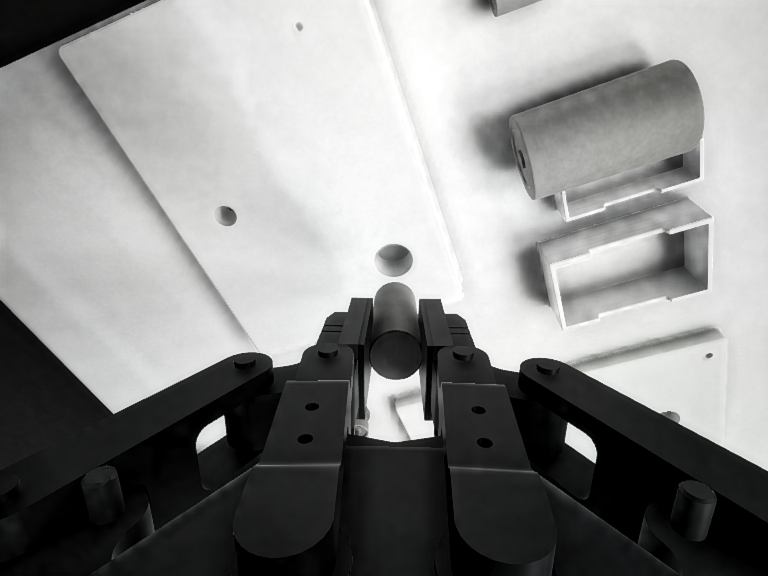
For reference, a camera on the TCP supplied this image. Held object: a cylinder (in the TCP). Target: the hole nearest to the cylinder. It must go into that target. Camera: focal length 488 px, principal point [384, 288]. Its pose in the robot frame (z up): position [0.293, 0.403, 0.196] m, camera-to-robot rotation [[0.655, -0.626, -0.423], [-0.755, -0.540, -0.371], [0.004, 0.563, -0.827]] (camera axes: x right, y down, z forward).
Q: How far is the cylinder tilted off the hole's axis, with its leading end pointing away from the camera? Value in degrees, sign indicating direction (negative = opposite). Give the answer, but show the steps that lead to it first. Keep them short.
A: Leading end at [394, 301]
30 mm back along its center line: [395, 330]
If it were straight, that would be at [396, 353]
The difference has a component of 20.1 px nearer to the camera
At about 2.3 px/mm, that's 20.1 / 2.3 = 8.7 mm
Its rear end leans asin(8.7 / 30) = 17° that way, so its leading end points further from the camera
=> 17

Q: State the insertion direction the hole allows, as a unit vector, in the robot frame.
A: [0.00, 0.00, -1.00]

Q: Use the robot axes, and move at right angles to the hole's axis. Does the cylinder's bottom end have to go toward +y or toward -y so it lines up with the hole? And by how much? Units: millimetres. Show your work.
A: Move to the right ≈ 0.1 mm, along [0.69, -0.73, 0.00]
Move further from the camera ≈ 0.2 mm, along [-0.73, -0.69, 0.00]
y: 0.1 × -0.73 + 0.2 × -0.69 = -0.2 mm
=> 0.2 mm -y

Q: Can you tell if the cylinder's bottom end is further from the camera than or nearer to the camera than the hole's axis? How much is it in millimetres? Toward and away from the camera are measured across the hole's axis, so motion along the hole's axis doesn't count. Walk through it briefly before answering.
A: Leading end at [394, 301], hole at [393, 261]
Gap along the axis ≈ 30.3 mm
Pushed straight in, it lands at [393, 260]
Its miss has a component of 0.3 px nearer to the camera
Scale that way ≈ 1.96 px/mm
Offset = 0.3 / 1.96 = 0.2 mm
=> 0.2 mm nearer

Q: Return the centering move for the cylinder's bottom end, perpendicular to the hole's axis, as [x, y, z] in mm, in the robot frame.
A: [-0.1, -0.2, 0.0]

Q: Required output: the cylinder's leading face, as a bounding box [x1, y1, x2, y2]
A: [374, 281, 415, 320]

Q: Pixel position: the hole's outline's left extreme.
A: [374, 261]

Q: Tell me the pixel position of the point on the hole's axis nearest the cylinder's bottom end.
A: [395, 301]
